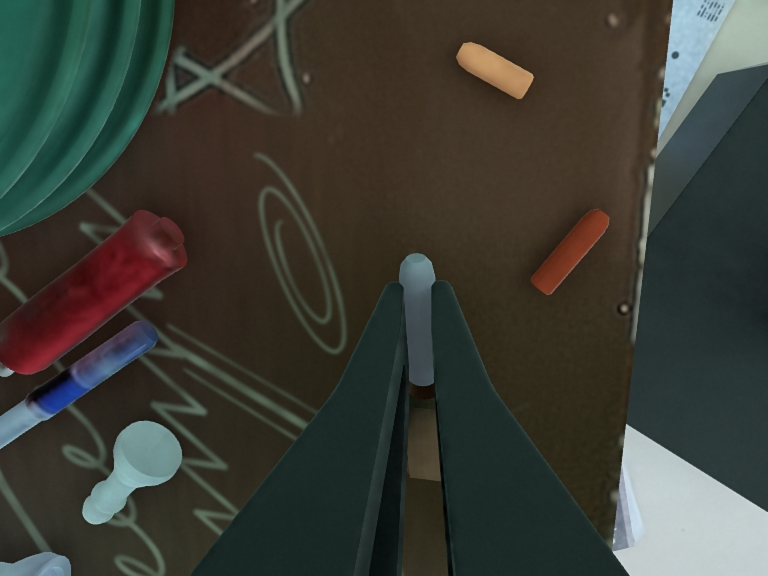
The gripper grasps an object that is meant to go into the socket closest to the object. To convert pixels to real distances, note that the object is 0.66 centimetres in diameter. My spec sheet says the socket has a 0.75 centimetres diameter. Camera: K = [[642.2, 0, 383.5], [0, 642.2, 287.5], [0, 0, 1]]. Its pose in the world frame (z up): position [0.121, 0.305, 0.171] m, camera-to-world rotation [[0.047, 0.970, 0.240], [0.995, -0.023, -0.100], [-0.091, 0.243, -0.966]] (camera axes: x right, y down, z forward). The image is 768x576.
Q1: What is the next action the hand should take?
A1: Tilt the object's tail end 7° toward the camera, pivoting on its leading end. Then slide it straight in.
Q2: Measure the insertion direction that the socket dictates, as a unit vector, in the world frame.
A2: [0.90, 0.00, -0.43]
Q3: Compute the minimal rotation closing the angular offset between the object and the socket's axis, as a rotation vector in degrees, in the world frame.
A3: [0, 7, 0]
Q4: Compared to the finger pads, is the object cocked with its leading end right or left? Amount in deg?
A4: Right, 1°
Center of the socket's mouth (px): [424, 385]
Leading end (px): [423, 377]
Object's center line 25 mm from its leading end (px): [416, 272]
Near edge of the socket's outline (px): [425, 399]
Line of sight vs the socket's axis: 42°
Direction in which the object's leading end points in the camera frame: [0.08, 0.85, 0.53]
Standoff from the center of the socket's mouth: 2.4 mm
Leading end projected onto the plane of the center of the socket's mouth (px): [423, 384]
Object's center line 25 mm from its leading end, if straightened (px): [417, 282]
